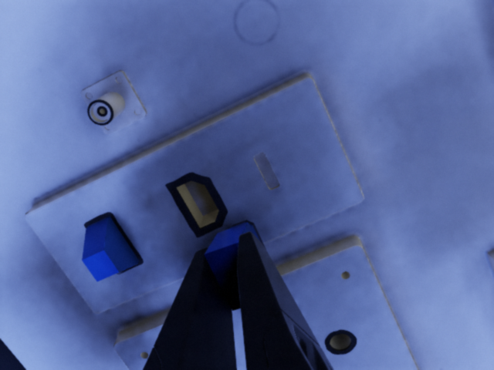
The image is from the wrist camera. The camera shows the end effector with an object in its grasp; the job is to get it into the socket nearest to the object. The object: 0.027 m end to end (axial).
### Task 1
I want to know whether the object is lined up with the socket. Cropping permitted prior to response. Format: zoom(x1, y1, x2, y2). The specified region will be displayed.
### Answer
zoom(160, 120, 380, 340)
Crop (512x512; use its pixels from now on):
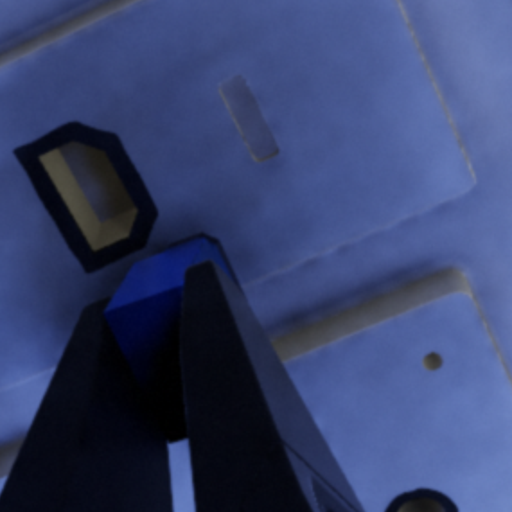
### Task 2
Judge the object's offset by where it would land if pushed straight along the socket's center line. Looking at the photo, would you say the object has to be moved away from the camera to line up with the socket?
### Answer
No
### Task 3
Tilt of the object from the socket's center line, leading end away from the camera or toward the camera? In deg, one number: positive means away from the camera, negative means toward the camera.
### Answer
1
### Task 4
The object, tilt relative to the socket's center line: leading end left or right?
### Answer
Right
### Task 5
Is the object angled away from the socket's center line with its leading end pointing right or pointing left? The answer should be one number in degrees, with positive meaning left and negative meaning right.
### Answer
-11
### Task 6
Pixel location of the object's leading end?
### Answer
(212, 282)
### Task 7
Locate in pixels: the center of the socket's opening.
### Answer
(92, 195)
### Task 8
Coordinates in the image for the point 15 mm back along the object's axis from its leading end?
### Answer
(192, 326)
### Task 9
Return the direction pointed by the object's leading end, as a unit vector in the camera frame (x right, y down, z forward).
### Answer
[0.20, -0.31, 0.93]
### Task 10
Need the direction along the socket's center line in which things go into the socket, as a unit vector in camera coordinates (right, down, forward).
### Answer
[0.01, -0.36, 0.93]
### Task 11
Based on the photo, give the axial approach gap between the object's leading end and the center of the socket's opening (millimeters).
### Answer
4.4 mm
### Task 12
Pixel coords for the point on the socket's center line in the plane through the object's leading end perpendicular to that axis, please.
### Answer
(89, 207)
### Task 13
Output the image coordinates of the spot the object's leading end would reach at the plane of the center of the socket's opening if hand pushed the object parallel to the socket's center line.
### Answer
(213, 269)
